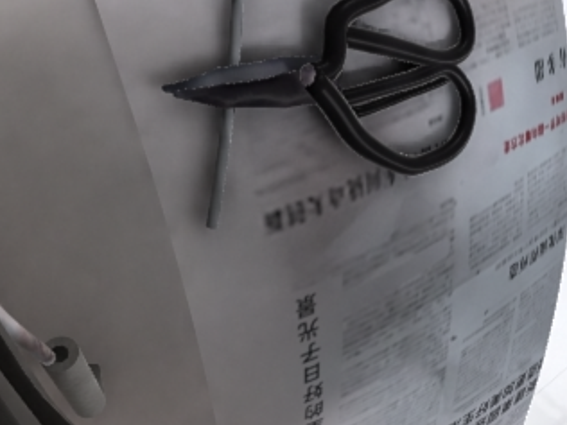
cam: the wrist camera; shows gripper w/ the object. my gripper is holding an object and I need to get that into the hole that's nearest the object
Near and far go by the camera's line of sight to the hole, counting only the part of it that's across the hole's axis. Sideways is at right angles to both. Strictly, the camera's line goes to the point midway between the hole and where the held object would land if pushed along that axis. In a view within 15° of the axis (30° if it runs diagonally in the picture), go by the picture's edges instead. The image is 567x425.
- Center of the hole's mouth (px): (59, 354)
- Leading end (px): (48, 357)
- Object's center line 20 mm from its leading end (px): (24, 340)
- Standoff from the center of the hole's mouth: 4.0 mm
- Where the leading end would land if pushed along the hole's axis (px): (51, 363)
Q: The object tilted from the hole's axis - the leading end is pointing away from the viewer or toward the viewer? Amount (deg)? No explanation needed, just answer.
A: 10° away
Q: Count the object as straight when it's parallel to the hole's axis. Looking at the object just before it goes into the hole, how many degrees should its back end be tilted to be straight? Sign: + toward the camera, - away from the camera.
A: -10°
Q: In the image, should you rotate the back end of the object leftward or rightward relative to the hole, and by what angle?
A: Rightward, 8°
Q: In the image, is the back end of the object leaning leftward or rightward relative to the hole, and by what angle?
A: Leftward, 8°
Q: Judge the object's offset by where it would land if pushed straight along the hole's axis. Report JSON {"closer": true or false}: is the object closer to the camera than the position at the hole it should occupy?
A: {"closer": true}
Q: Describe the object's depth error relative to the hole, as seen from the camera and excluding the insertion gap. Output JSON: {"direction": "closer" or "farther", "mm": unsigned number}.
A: {"direction": "closer", "mm": 1.6}
